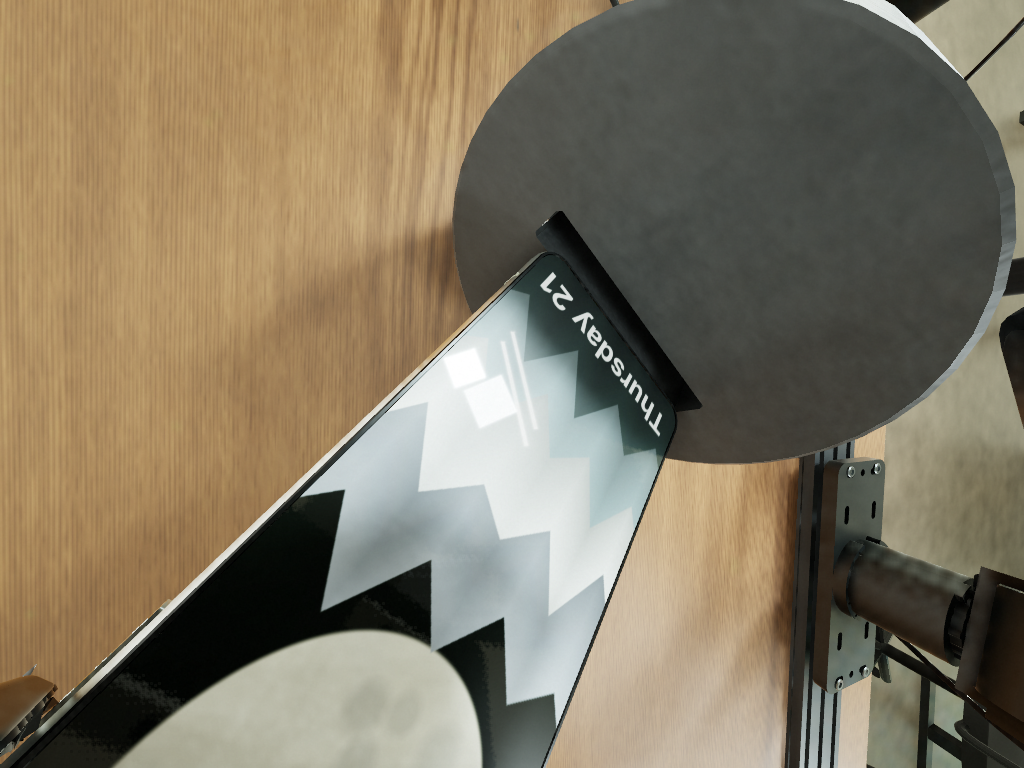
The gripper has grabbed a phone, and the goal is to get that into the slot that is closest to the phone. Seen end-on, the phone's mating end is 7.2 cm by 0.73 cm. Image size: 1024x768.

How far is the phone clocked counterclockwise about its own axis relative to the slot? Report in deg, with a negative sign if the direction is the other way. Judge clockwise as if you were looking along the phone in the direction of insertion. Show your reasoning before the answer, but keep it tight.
Across its leading end, its midline runs from (553, 255) to (669, 410)
Matched to the slot, that would run from (551, 256) to (670, 410)
So it's rolled about 1° clockwise
So: -1
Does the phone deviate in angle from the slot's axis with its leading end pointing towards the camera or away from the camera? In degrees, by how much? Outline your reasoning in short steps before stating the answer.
If it were straight, the phone would be seen about 43° from end-on
It's seen about 44° from end-on
Its tail end leans 44 - 43 = 1° away from the camera, so its leading end points towards the camera
So: Towards, 1°
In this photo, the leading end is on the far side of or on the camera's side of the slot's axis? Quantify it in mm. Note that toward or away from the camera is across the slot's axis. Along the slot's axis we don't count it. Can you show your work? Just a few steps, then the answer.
Leading end at (615, 339), slot at (623, 324)
Gap along the axis ≈ 2.4 mm
Pushed straight in, it lands at (618, 334)
Its miss has a component of 10.9 px away from the camera
Scale that way ≈ 2.49 px/mm
Offset = 10.9 / 2.49 = 4.4 mm
So: Far side, 4.4 mm
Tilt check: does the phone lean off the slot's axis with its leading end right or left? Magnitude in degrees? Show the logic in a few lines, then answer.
Leading end at (615, 339)
50 mm back along its center line: (536, 465)
If it were straight, that would be at (537, 464)
The difference has a component of 0.4 px left
At about 4.25 px/mm, that's 0.4 / 4.25 = 0.1 mm
Its tail end leans asin(0.1 / 50) = 0° that way
So: 0°
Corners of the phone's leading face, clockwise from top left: (545, 261), (561, 248), (679, 409), (659, 411)
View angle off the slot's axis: 40°
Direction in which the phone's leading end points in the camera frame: [0.54, -0.68, 0.50]
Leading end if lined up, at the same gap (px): (620, 329)
